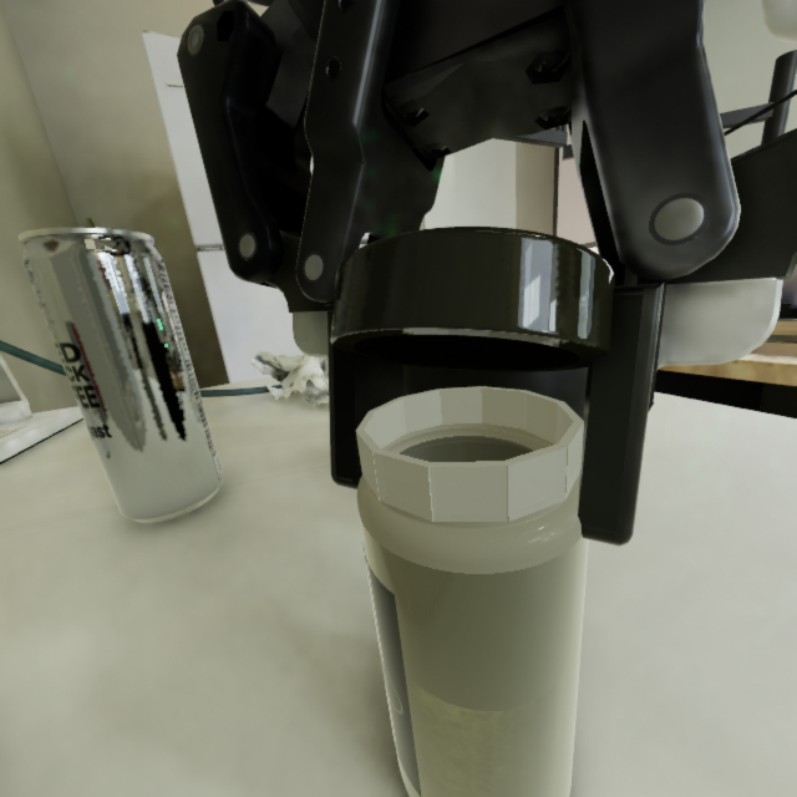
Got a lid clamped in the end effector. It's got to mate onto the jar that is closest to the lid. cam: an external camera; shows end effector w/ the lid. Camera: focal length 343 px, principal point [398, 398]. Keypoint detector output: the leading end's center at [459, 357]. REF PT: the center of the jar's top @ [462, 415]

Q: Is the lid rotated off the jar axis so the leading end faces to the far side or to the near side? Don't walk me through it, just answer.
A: Near side

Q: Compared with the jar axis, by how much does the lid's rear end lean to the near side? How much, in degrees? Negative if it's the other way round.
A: -19

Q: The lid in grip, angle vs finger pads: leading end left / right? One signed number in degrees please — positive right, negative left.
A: 0

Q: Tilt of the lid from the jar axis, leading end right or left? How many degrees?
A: Left, 7°

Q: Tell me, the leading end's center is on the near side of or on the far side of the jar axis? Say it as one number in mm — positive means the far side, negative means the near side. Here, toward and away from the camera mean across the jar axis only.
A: 0.6

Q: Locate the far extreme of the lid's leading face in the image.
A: [456, 370]

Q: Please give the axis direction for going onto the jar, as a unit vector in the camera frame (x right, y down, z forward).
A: [0.10, 0.95, 0.29]

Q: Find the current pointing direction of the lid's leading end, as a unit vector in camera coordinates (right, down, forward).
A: [-0.08, 1.00, -0.01]

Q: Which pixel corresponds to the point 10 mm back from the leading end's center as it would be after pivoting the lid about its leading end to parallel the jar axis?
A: [456, 297]

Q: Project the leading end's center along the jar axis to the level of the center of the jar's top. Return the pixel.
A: [462, 414]
